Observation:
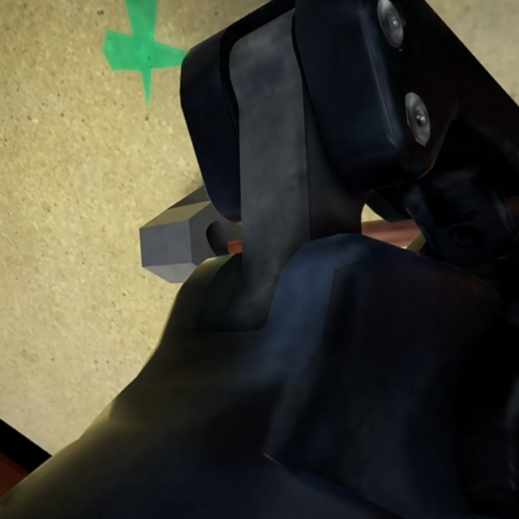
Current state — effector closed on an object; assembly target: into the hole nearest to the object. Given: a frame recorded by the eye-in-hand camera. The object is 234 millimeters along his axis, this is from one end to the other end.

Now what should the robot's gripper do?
Tilt the object's back end 6° away from the camera, pivoting on its leading end. Move the object 5 mm up in the image and 4 mm towards the camera. Then guide it straight in.

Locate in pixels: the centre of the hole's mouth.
(218, 240)

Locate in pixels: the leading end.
(230, 251)

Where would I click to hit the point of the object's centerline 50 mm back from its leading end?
(305, 243)

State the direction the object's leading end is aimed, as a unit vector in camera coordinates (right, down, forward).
[-0.62, 0.05, 0.78]

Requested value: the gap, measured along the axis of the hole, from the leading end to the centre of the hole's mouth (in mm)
3 mm

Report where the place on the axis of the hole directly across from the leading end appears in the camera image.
(222, 240)

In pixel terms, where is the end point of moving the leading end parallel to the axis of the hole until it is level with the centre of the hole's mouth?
(227, 251)

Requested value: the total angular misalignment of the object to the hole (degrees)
6°
